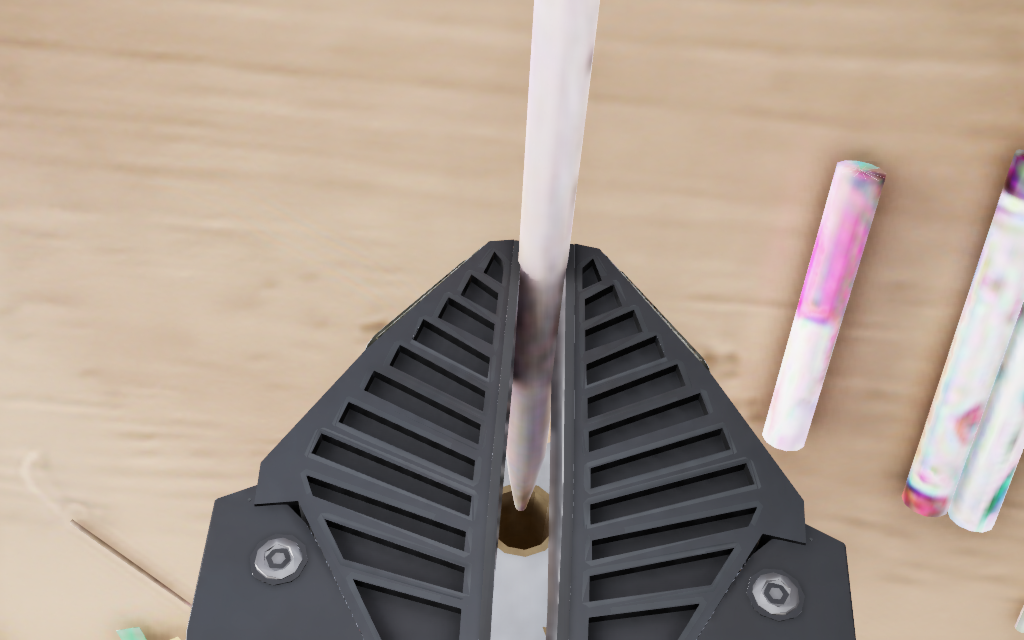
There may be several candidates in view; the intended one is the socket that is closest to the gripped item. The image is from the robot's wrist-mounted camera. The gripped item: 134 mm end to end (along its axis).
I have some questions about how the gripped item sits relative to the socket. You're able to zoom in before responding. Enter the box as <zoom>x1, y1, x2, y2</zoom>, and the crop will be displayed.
<zoom>410, 410, 580, 580</zoom>
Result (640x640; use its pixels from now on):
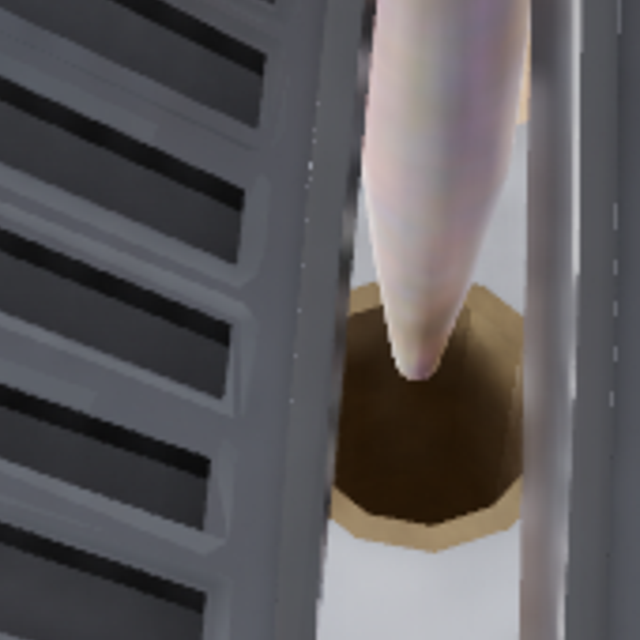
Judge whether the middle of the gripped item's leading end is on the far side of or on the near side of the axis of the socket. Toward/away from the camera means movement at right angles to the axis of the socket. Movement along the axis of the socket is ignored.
Far side
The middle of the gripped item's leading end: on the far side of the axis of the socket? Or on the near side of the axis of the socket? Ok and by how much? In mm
Far side, 2 mm
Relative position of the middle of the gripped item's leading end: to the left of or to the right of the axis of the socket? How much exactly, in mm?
0 mm
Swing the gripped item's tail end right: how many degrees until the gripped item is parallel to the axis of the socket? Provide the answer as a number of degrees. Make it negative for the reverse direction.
1
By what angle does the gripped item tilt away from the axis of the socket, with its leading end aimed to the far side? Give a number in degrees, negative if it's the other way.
0
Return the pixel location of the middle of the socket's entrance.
[420, 409]
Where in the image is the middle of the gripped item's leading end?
[416, 360]
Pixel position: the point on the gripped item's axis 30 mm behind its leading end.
[445, 54]
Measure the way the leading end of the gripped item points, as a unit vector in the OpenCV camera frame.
[-0.03, 0.57, 0.82]
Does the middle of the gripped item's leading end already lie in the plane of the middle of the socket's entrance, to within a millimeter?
Yes
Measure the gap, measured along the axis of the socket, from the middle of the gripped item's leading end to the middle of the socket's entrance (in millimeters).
0 mm
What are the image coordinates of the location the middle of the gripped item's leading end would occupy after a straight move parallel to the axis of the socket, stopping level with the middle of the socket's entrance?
[416, 363]
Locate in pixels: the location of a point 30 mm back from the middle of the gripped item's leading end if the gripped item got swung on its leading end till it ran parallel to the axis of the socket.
[453, 51]
